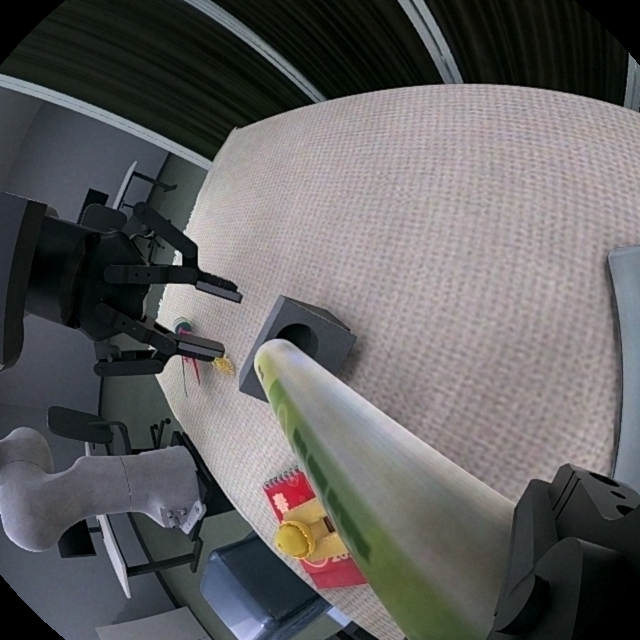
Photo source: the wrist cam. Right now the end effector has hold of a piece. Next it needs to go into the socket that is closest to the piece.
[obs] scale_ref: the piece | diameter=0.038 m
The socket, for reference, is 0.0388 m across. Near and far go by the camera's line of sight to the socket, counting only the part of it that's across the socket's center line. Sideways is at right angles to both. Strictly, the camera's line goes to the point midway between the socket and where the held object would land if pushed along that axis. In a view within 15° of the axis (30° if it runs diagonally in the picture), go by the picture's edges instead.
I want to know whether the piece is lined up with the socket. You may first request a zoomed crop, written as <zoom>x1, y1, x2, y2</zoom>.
<zoom>180, 280, 360, 460</zoom>
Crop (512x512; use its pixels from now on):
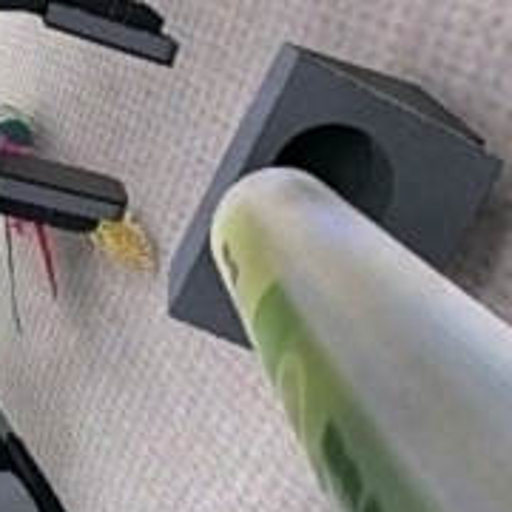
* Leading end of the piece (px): x=276, y=232
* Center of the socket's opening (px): x=331, y=186
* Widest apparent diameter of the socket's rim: 128 px
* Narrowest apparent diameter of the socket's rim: 122 px
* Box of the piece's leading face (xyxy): [210, 166, 340, 295]
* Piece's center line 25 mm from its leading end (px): x=296, y=257
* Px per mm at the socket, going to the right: 3.3
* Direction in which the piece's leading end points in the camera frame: [-0.34, -0.11, 0.93]
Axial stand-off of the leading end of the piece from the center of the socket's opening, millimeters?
Hard to tell from this far: probably 2 to 27 mm. A closer look would help.
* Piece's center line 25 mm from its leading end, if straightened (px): x=286, y=263
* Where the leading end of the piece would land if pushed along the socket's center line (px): x=271, y=216
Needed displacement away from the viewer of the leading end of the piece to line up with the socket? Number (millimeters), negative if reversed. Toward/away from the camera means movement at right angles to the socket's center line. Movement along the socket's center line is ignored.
-1
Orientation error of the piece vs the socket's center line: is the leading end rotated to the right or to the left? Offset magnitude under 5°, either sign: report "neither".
Left
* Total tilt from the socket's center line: 6°
